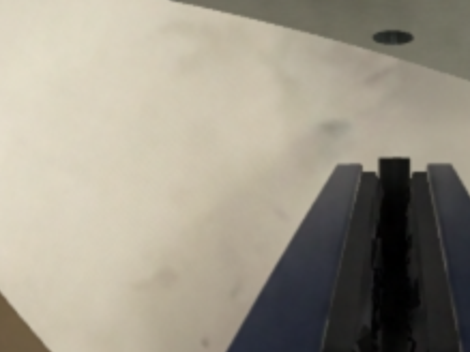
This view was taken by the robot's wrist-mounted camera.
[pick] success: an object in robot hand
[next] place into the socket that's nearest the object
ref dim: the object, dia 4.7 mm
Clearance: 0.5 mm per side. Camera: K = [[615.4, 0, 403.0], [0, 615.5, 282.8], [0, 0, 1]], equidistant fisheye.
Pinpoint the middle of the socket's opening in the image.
[392, 37]
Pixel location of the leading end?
[394, 157]
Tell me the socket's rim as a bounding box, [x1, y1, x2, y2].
[372, 30, 413, 44]
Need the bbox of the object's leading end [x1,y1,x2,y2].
[378, 157, 410, 158]
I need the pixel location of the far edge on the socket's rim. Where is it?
[392, 44]
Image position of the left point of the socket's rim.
[371, 37]
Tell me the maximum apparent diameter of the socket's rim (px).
42 px
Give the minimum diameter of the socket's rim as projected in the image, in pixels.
14 px
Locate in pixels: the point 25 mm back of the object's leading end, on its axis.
[395, 324]
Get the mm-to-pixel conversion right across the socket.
7.3
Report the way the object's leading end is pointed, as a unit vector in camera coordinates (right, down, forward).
[0.00, -0.98, -0.17]
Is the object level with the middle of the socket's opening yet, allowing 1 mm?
no
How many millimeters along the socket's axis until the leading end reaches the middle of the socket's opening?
16 mm
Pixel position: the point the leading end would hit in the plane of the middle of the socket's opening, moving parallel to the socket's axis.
[395, 56]
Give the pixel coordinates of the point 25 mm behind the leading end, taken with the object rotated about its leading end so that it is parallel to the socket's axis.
[392, 328]
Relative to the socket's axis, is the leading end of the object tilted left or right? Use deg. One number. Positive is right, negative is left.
-1
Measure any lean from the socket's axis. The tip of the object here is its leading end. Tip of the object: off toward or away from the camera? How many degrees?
Toward, 8°
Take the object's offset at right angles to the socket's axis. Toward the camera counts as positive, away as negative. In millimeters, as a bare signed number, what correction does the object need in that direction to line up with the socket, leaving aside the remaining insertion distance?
8
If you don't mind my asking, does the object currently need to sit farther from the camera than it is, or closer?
closer
